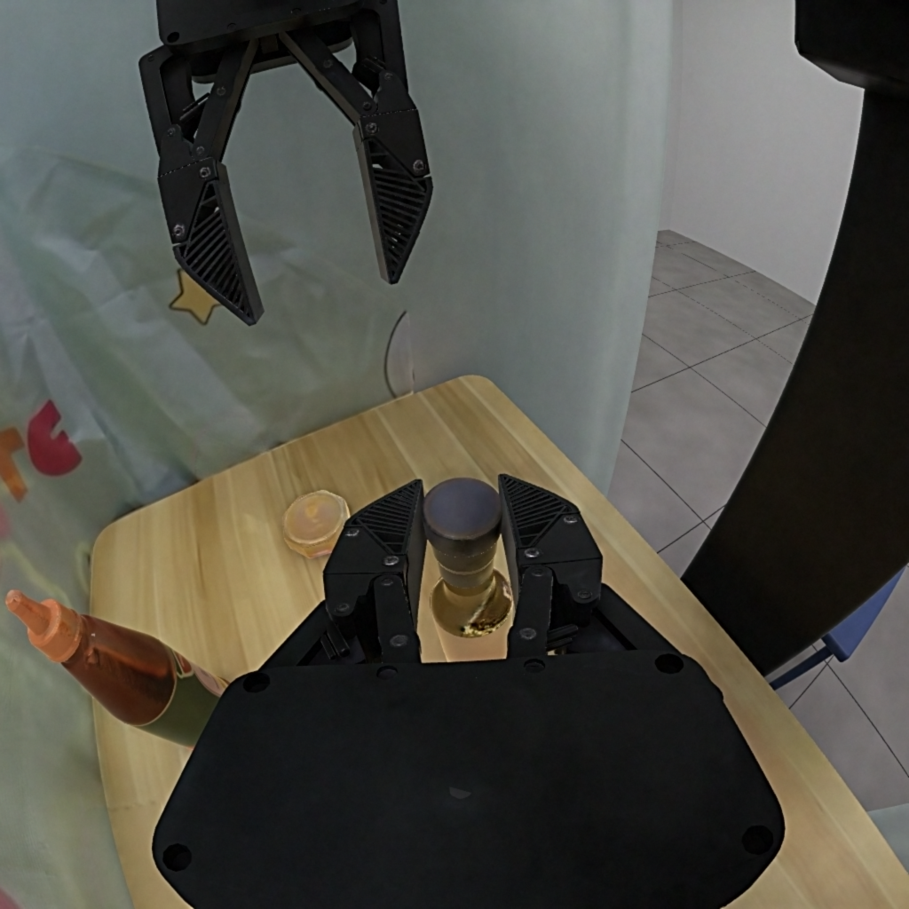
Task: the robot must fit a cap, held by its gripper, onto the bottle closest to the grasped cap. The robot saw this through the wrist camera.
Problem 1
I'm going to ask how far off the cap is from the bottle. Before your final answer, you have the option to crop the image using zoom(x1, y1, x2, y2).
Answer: zoom(410, 480, 570, 640)
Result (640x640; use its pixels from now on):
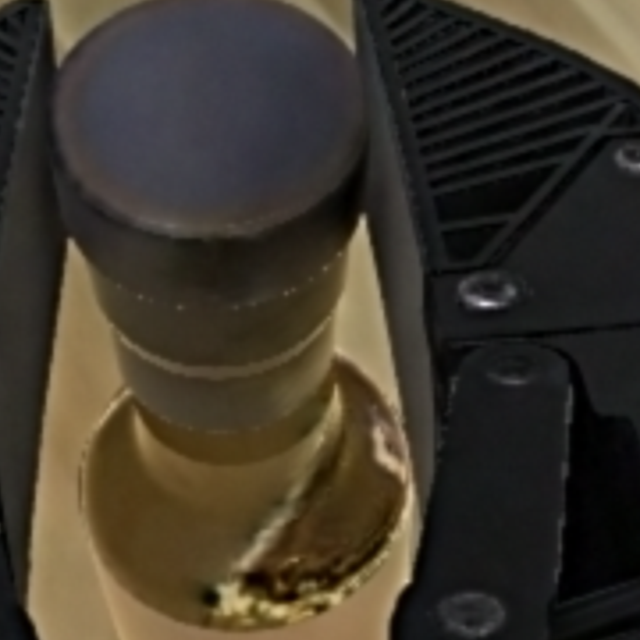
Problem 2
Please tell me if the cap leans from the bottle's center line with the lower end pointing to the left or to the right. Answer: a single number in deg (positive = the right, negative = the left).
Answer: -1
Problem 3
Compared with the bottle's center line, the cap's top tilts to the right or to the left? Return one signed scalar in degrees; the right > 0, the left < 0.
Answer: 1
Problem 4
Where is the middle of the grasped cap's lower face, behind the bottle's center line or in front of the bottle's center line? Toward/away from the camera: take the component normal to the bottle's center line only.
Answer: behind
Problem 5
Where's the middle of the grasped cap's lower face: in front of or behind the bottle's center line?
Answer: behind
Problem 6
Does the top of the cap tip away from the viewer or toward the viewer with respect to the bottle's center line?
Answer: away
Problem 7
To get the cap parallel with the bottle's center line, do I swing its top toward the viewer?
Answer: yes
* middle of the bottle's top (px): (233, 373)
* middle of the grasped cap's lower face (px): (224, 338)
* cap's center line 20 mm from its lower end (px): (215, 243)
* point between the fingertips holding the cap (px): (208, 97)
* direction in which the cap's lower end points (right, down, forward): [0.07, 0.71, 0.70]
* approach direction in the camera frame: [0.08, 0.69, 0.72]
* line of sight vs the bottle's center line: 29°
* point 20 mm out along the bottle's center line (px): (223, 287)
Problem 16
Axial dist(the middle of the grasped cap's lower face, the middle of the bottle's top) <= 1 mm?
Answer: no
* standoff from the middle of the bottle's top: 4 mm
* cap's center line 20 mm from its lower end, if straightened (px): (213, 248)
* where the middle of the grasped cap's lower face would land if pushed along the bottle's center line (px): (226, 352)
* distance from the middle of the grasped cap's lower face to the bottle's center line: 3 mm
